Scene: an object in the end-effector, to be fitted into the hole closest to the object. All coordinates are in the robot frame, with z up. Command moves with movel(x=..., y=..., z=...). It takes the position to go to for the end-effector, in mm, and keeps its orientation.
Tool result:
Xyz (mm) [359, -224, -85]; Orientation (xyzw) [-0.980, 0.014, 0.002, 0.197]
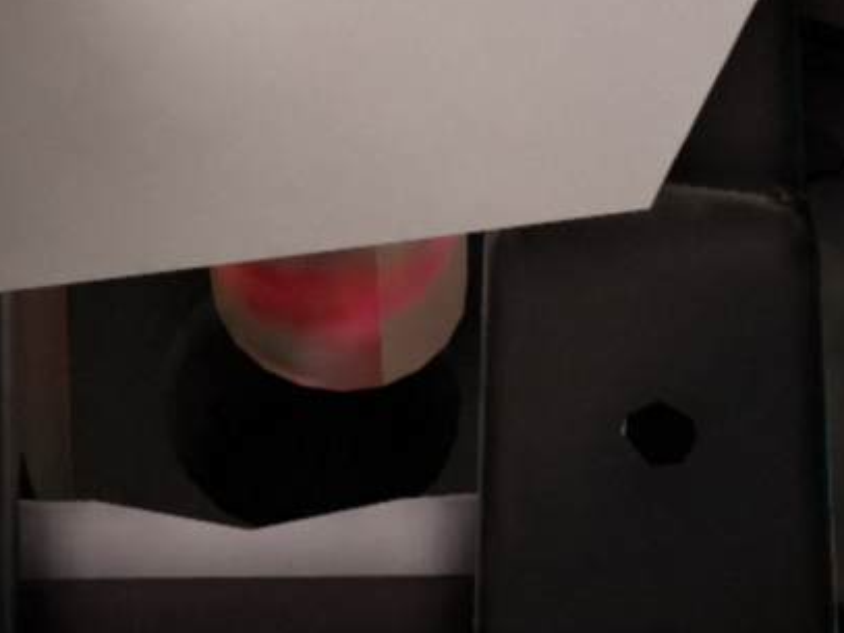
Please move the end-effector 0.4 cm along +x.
movel(x=363, y=-224, z=-85)

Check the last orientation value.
[-0.980, 0.014, 0.002, 0.197]
